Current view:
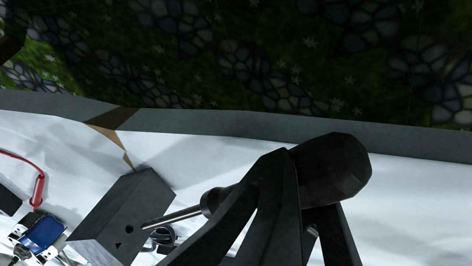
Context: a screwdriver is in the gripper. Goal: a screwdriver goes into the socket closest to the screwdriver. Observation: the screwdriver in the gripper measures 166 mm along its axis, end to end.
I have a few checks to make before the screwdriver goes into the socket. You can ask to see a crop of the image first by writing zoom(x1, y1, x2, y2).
zoom(90, 166, 190, 266)
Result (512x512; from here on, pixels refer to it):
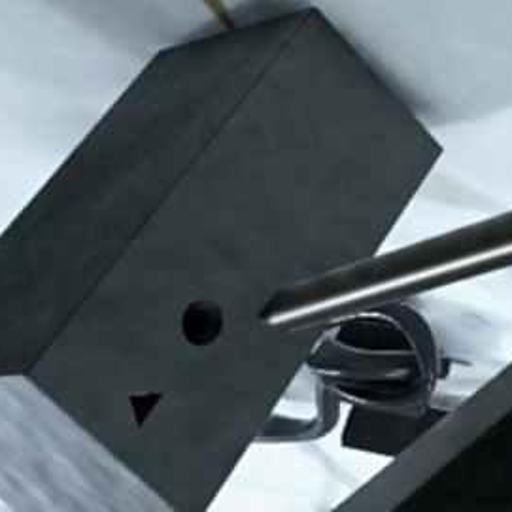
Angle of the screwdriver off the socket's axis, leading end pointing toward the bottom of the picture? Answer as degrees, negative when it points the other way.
5
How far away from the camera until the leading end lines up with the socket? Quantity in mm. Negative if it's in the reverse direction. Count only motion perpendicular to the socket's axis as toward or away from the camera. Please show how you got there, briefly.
Leading end at (264, 316), socket at (202, 322)
Gap along the axis ≈ 18.4 mm
Pushed straight in, it lands at (187, 324)
Its miss has a component of 14.8 px nearer to the camera
Scale that way ≈ 6.4 px/mm
Offset = 14.8 / 6.4 = 2.3 mm
Answer: 2.3
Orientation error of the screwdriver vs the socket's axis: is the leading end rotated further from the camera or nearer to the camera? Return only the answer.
further
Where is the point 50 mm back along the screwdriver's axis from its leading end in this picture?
(463, 252)
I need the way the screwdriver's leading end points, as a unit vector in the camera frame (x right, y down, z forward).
[-0.64, 0.34, 0.69]
